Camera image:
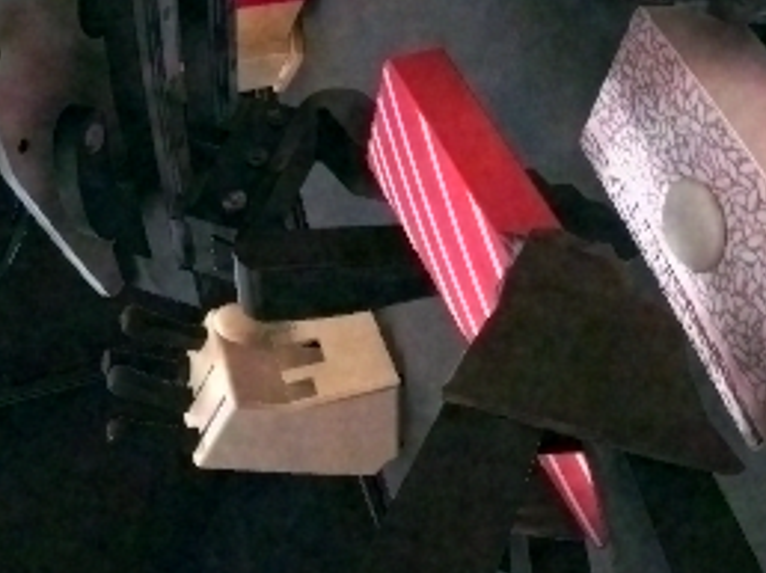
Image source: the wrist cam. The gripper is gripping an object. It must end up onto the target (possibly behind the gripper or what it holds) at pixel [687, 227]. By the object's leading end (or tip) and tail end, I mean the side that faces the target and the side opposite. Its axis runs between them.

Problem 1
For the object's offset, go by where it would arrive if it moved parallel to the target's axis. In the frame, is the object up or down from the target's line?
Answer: It's down from the line in the frame.
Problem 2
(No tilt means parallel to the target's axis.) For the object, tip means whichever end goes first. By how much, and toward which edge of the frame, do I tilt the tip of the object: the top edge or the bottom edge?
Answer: 6° toward the bottom edge
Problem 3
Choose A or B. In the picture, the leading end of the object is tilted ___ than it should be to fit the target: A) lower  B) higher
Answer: B
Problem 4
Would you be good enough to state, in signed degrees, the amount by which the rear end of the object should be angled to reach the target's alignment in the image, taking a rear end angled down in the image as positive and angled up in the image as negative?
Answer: -6°
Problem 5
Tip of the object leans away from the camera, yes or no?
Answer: Yes
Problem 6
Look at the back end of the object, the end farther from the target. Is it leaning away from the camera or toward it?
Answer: Toward it
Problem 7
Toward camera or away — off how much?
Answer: 2.4 mm away from the camera.
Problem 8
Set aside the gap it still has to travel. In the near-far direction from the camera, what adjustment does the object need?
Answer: Move it nearer the camera.
